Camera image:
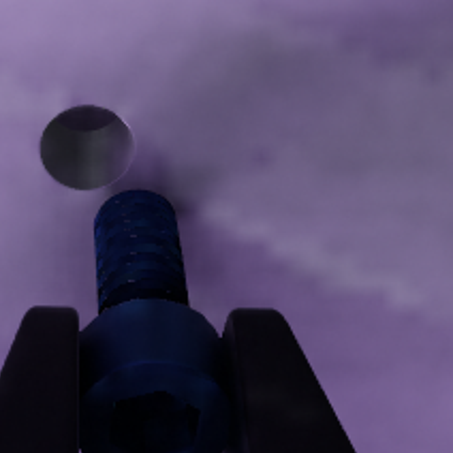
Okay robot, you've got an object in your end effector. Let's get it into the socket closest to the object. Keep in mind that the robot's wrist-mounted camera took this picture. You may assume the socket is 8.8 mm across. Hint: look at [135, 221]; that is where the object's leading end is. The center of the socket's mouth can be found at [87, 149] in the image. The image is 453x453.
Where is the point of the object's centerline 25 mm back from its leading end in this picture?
[149, 395]
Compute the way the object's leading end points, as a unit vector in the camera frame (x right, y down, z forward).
[-0.08, -0.49, 0.87]
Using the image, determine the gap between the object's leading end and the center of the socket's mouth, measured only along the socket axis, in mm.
1.6 mm
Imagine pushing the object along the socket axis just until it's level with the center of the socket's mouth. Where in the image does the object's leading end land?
[134, 213]
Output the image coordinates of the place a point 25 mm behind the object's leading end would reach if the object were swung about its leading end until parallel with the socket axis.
[153, 376]
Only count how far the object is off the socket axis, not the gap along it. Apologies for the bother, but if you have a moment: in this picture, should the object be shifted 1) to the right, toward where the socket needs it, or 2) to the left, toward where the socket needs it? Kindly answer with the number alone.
2
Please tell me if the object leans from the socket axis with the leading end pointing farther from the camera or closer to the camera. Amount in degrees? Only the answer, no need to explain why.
Closer, 4°
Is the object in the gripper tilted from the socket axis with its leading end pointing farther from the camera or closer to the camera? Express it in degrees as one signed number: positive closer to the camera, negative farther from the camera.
4
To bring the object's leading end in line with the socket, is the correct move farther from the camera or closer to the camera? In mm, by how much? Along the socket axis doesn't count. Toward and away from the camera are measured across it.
Closer, 7.6 mm
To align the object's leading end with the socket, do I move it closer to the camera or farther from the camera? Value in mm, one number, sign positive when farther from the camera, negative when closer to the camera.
-7.6
